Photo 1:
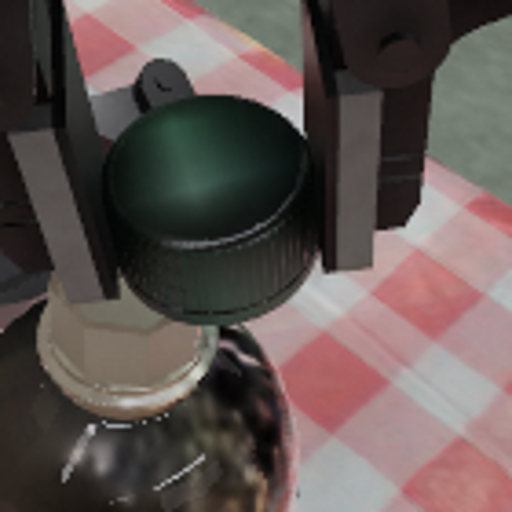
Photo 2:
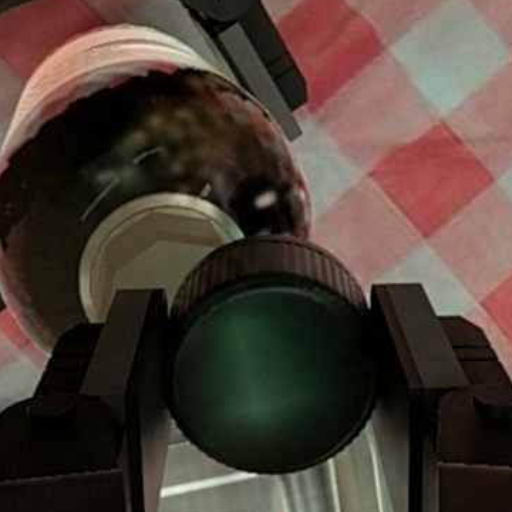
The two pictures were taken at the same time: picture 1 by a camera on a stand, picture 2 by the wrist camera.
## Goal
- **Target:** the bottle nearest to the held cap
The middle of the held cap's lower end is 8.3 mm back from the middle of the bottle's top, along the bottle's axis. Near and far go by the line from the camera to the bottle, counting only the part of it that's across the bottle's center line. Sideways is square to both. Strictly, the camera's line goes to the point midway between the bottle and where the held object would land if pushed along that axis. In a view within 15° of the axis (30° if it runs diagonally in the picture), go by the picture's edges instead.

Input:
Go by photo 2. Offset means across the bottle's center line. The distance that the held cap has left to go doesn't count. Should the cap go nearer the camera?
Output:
Yes
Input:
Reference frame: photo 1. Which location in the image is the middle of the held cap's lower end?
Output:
(218, 244)
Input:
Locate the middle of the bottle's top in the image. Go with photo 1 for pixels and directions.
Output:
(129, 273)
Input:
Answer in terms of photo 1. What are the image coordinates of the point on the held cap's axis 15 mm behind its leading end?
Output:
(208, 177)
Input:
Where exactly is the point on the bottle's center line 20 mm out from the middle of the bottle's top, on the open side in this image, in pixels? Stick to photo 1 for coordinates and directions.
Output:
(130, 180)
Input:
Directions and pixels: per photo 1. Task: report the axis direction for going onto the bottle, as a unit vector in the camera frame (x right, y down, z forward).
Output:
[-0.13, 0.62, 0.77]
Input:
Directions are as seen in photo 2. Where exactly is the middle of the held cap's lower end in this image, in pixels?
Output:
(269, 330)
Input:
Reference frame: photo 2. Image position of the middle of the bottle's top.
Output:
(176, 307)
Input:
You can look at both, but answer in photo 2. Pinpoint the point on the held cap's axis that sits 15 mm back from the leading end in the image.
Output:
(271, 373)
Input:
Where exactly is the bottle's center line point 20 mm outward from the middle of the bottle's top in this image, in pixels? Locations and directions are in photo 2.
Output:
(190, 353)
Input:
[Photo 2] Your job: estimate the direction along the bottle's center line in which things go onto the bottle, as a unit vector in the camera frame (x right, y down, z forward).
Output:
[-0.16, -0.20, 0.97]
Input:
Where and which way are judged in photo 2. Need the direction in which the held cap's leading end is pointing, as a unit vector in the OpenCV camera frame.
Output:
[0.00, -0.27, 0.96]
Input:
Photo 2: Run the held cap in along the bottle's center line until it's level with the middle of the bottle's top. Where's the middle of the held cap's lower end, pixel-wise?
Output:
(260, 312)
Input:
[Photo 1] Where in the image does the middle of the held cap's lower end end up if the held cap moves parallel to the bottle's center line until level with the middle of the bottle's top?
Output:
(214, 280)
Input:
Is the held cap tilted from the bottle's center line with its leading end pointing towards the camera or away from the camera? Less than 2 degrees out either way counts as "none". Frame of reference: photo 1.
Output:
away
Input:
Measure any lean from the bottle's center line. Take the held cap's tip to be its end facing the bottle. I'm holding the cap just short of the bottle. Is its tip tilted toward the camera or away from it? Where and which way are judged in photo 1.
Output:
Away from the camera.
